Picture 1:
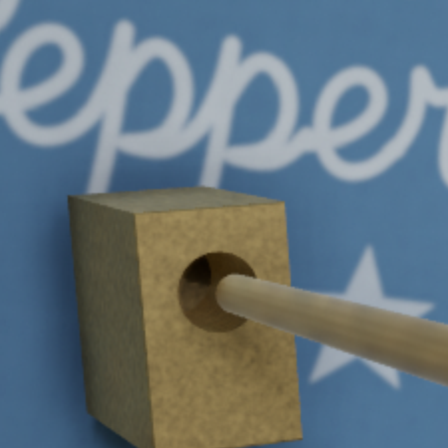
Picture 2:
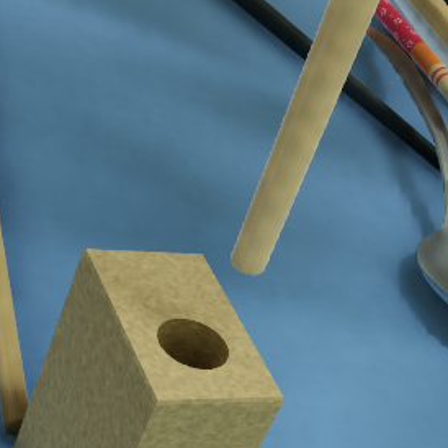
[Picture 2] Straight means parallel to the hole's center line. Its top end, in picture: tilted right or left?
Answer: left
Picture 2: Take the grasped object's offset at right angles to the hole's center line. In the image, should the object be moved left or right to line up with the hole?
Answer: Left
